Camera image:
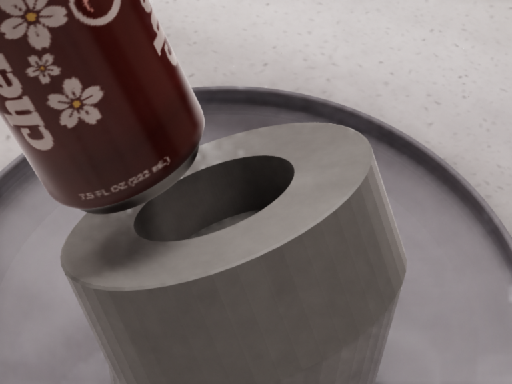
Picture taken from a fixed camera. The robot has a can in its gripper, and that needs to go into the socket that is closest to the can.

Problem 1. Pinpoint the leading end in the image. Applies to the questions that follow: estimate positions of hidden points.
(136, 170)

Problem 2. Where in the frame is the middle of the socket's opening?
(213, 196)

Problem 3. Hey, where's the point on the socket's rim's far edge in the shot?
(200, 169)

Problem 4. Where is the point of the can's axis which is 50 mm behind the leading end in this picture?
(66, 44)

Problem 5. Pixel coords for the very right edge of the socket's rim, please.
(291, 164)

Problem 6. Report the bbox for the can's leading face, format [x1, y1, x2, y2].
[72, 127, 200, 216]

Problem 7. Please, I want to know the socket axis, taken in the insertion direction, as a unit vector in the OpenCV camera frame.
[0.33, 0.87, 0.38]

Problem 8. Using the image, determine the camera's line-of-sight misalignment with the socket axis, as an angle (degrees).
68.3°

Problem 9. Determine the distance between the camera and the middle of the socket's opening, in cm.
36.2 cm

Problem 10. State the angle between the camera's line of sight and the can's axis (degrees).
62.2°

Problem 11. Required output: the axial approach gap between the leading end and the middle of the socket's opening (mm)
21.3 mm

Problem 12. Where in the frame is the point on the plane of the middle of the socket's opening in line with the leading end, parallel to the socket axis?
(159, 224)

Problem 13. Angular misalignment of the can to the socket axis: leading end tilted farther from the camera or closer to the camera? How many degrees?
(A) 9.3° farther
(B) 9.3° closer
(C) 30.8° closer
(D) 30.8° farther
A

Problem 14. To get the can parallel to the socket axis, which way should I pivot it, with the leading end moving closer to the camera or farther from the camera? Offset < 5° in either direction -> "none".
Closer

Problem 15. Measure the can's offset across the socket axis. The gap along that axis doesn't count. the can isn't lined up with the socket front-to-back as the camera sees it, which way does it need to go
back, away from the camera
